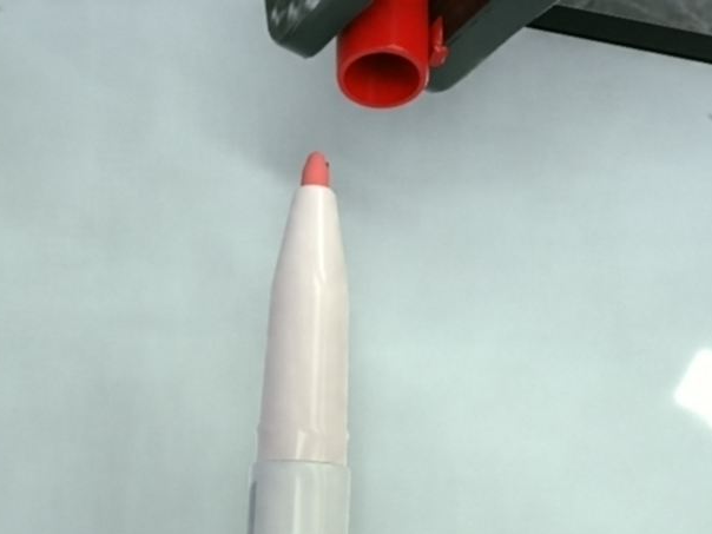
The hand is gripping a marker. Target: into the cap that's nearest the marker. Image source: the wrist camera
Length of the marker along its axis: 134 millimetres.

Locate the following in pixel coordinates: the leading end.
(317, 152)
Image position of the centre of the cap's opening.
(381, 79)
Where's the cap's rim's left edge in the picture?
(342, 78)
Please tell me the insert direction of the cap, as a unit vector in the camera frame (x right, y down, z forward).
[0.01, -0.92, 0.39]
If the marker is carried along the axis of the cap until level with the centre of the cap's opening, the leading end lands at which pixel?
(320, 37)
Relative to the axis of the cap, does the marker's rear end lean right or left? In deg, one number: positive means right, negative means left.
-2
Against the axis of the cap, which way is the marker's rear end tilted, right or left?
Left
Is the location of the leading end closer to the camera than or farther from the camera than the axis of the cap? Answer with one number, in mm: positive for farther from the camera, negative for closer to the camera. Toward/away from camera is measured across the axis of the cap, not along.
-6.6
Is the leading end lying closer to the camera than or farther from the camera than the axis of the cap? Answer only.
Closer
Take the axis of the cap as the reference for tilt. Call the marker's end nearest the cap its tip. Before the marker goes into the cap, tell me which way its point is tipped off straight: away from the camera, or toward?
Toward
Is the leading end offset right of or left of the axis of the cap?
Left
